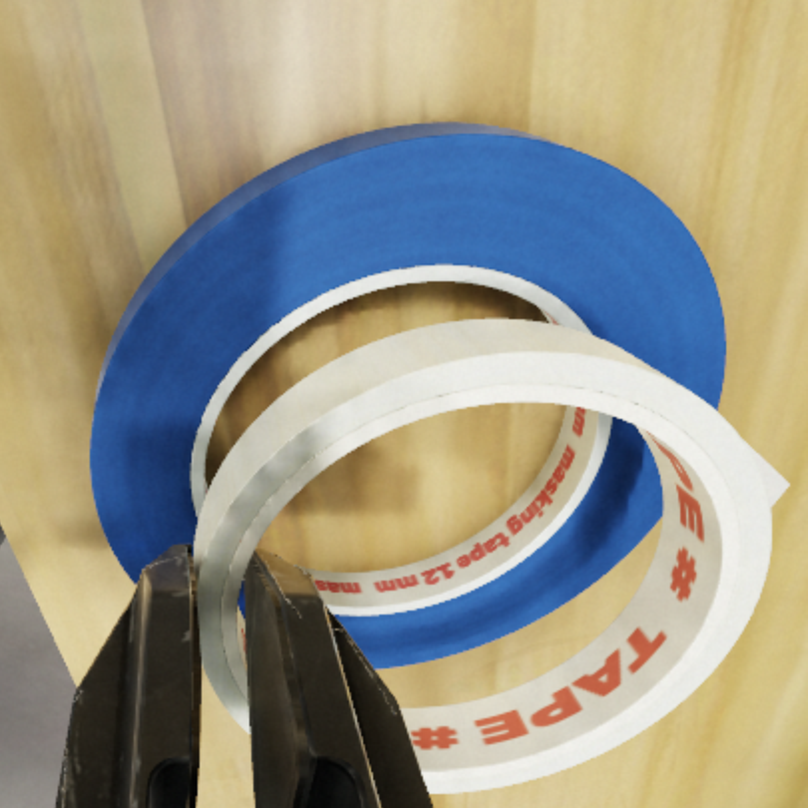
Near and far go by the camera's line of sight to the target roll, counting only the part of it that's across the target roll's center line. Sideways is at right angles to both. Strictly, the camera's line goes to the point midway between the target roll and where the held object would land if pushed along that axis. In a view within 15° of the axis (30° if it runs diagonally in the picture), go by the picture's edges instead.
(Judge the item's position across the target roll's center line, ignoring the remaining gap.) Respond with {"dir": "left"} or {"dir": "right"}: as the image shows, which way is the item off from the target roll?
{"dir": "right"}
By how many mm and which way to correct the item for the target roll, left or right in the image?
0.9 mm left
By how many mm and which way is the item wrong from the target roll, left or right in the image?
0.9 mm right
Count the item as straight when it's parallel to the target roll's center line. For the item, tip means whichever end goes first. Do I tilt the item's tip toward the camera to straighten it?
Yes.
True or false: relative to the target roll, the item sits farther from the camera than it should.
True
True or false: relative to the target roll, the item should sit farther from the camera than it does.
False
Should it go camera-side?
Yes.
